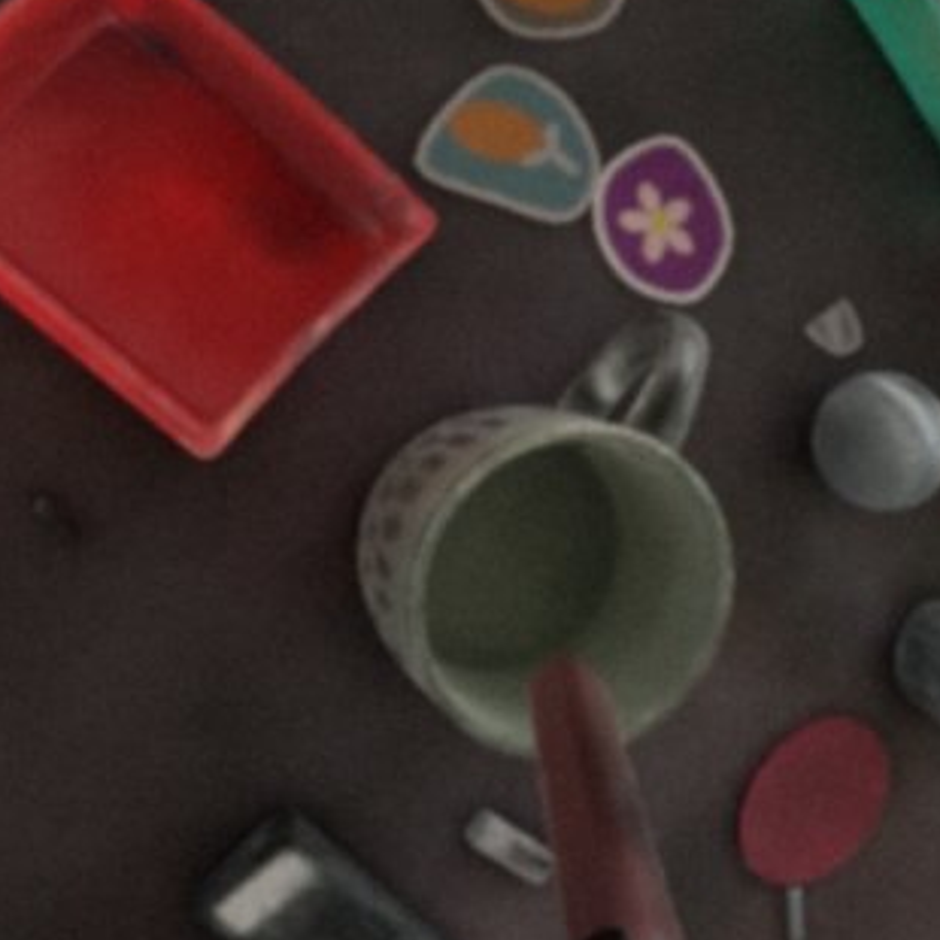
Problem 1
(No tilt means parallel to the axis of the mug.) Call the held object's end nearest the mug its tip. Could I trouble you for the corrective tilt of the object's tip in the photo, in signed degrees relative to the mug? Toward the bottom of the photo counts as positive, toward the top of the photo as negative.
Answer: +8°

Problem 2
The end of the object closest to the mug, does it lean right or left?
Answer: It leans right.

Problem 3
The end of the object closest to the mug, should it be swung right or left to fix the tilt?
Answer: It should be swung left.

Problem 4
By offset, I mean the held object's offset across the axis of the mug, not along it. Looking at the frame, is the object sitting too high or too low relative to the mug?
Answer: Too low

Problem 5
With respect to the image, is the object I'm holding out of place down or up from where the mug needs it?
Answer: down

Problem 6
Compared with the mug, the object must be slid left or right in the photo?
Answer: Right
